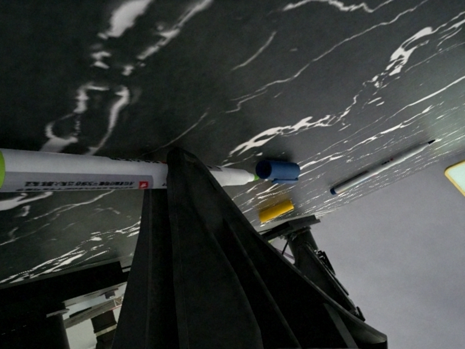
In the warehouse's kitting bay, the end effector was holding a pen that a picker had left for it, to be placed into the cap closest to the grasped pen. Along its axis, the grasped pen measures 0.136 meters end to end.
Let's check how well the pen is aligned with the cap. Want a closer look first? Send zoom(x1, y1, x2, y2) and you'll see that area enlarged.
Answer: zoom(210, 130, 310, 230)
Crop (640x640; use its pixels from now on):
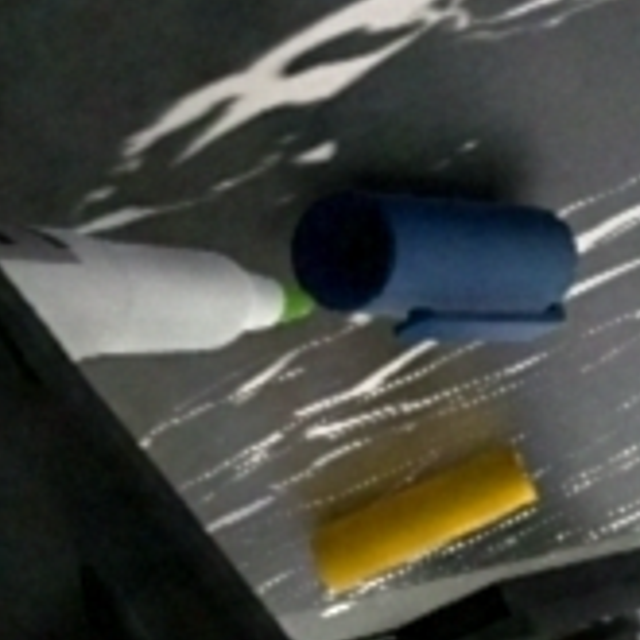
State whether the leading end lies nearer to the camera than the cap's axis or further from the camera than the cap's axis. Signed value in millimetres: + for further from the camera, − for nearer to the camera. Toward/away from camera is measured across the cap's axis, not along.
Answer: 2.0
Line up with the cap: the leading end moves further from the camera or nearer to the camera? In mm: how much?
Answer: Nearer, 2.0 mm
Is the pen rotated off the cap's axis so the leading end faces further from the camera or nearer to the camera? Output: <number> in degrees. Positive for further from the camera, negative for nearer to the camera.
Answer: 0
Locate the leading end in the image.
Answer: [308, 303]
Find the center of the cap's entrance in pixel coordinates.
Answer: [342, 252]
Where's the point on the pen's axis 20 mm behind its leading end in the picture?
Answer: [186, 300]
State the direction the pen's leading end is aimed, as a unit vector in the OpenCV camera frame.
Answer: [0.55, 0.02, 0.83]
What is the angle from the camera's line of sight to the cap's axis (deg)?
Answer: 28°
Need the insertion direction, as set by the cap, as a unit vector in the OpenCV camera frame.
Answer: [0.56, 0.02, 0.83]
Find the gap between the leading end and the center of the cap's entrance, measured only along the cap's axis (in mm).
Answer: 2.2 mm
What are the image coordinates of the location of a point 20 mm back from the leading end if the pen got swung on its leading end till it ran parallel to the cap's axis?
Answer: [185, 301]
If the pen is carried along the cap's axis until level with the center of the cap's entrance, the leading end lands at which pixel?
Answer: [320, 303]
